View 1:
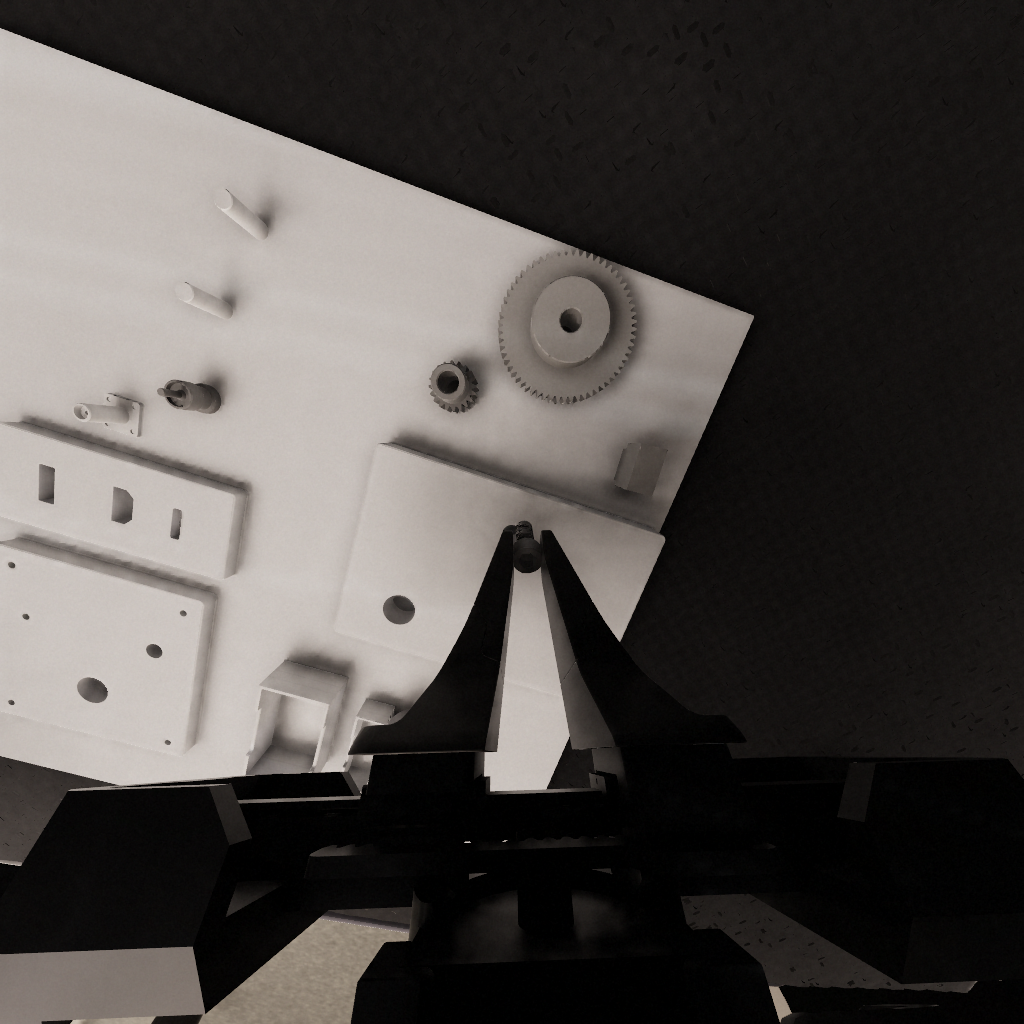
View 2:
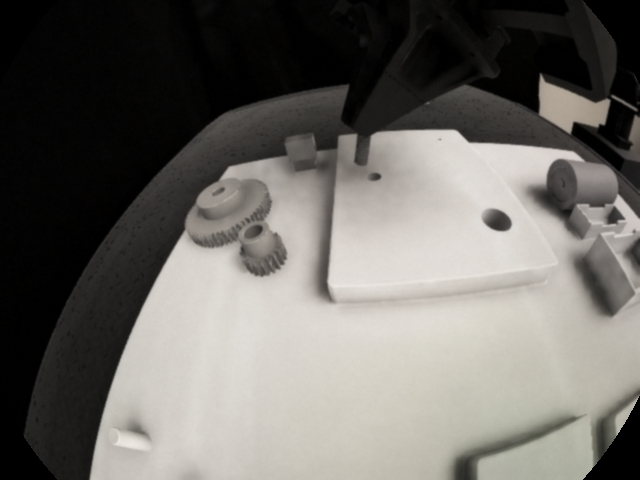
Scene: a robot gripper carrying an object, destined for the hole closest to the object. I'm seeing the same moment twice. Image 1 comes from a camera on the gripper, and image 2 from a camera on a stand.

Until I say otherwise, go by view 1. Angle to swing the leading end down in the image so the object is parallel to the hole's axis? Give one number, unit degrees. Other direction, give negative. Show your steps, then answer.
Leading end at (523,527)
20 mm back along its center line: (526,549)
If it were straight, that would be at (525,539)
The difference has a component of 10.5 px down in the image
At about 2.3 px/mm, that's 10.5 / 2.3 = 4.6 mm
Its back end leans asin(4.6 / 20) = 13° that way, so its leading end points up in the image
=> 13
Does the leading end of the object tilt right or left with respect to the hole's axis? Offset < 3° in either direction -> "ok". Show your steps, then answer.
Leading end at (523,527)
20 mm back along its center line: (526,549)
If it were straight, that would be at (525,539)
The difference has a component of 1.1 px right
At about 2.41 px/mm, that's 1.1 / 2.41 = 0.5 mm
Its back end leans asin(0.5 / 20) = 1° that way, so its leading end points left
=> ok
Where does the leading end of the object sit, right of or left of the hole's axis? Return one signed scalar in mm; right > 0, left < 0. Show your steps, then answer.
Leading end at (523,527), hole at (511,533)
Gap along the axis ≈ 7.4 mm
Pushed straight in, it lands at (523,523)
Its miss has a component of 11.6 px right
Scale that way ≈ 2.0 px/mm
Offset = 11.6 / 2.0 = 5.8 mm
=> 5.8
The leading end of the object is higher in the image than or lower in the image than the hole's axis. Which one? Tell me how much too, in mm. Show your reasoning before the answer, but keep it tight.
Leading end at (523,527), hole at (511,533)
Gap along the axis ≈ 7.4 mm
Pushed straight in, it lands at (523,523)
Its miss has a component of 10.2 px up in the image
Scale that way ≈ 1.93 px/mm
Offset = 10.2 / 1.93 = 5.3 mm
=> 5.3 mm higher
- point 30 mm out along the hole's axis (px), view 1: (511,553)
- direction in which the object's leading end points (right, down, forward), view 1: [-0.02, -0.42, 0.91]
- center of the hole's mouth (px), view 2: (373,176)
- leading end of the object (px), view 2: (360,163)
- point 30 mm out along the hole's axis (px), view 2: (369,128)
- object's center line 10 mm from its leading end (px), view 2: (362,147)
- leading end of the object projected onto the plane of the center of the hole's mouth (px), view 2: (361,174)
